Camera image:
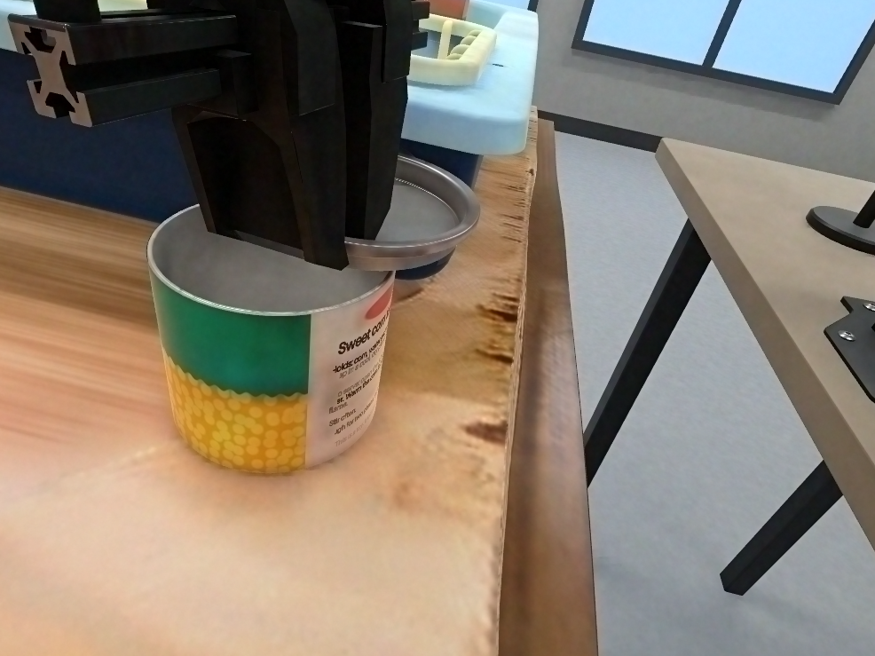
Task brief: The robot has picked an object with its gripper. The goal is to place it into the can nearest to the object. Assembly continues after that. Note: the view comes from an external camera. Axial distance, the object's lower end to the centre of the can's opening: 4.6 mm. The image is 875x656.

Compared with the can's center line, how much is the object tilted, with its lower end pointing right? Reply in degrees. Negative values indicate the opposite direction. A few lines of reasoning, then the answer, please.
Lower end at x=362, y=217
10 mm back along its center line: x=366, y=182
If it were straight, that would be at x=365, y=182
The difference has a component of 0.3 px right
At about 3.87 px/mm, that's 0.3 / 3.87 = 0.1 mm
Its rear end leans asin(0.1 / 10) = 1° that way, so its lower end points left
Answer: -1
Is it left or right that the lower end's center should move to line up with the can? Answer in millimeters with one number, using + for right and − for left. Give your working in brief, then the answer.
Lower end at x=362, y=217, can at x=279, y=244
Gap along the axis ≈ 4.6 mm
Pushed straight in, it lands at x=360, y=232
Its miss has a component of 80.8 px right
Scale that way ≈ 3.87 px/mm
Offset = 80.8 / 3.87 = 20.9 mm
Answer: -20.9
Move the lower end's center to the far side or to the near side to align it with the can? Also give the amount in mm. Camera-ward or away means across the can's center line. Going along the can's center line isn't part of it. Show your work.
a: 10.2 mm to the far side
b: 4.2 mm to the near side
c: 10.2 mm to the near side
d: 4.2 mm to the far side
Lower end at x=362, y=217, can at x=279, y=244
Gap along the axis ≈ 4.6 mm
Pushed straight in, it lands at x=360, y=232
Its miss has a component of 18.5 px to the far side
Scale that way ≈ 1.81 px/mm
Offset = 18.5 / 1.81 = 10.2 mm
Answer: c
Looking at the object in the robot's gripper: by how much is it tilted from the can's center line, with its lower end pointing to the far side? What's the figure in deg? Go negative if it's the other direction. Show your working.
If it were straight, the object would be seen about 64° from end-on
It's seen about 64° from end-on
Its rear end leans 64 - 64 = 0°
Answer: 0
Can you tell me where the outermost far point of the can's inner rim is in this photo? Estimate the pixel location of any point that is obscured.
x=287, y=196
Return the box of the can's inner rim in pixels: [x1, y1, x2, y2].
[151, 195, 392, 310]
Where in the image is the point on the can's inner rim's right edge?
x=392, y=253
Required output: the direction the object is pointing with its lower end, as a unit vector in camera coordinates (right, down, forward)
[-0.17, 0.79, 0.59]
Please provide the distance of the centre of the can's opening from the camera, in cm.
14.2 cm
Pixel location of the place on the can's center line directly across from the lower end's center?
x=279, y=228
